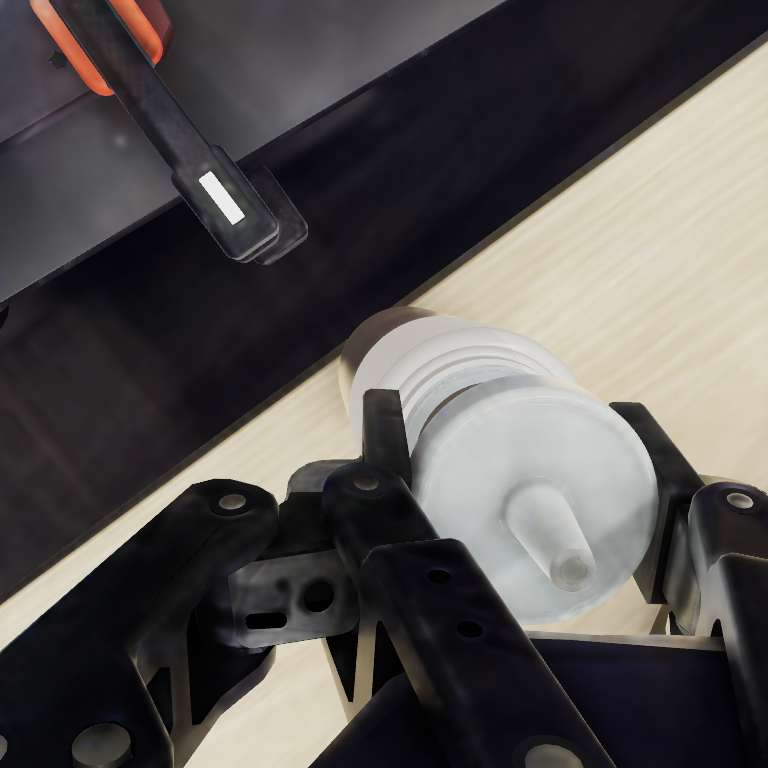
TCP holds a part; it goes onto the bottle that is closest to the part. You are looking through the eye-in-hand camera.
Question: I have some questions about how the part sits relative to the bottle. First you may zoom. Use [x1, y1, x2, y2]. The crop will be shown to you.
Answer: [350, 320, 750, 720]
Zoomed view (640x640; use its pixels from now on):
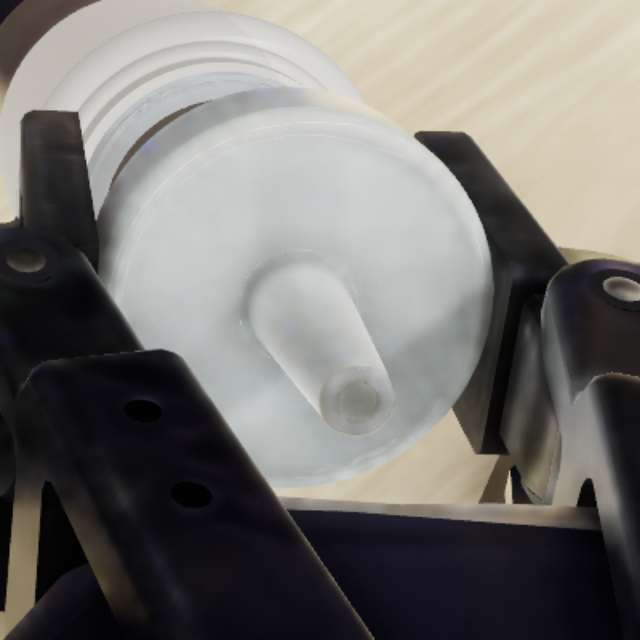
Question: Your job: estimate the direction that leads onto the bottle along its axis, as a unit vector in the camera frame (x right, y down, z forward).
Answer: [-0.09, -0.12, 0.99]
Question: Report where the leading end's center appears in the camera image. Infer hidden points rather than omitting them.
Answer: (276, 271)
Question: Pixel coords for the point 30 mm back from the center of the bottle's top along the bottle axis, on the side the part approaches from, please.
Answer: (294, 289)
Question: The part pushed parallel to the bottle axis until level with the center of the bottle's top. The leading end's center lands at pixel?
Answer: (238, 234)
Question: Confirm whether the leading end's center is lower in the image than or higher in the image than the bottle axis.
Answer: lower
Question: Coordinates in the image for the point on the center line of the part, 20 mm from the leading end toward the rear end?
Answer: (320, 340)
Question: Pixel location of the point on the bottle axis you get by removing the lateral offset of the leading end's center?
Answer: (265, 261)
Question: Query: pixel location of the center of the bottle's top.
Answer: (229, 224)
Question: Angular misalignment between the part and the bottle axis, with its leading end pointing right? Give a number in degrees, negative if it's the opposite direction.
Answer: +2
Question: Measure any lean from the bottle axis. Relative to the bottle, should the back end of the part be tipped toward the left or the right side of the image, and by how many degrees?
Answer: Toward the right side, 2 degrees
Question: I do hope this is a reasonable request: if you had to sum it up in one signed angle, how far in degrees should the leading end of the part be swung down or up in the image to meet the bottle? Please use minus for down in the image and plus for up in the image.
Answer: -4°
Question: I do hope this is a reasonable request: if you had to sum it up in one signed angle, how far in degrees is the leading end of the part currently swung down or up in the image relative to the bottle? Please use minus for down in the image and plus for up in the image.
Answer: +4°
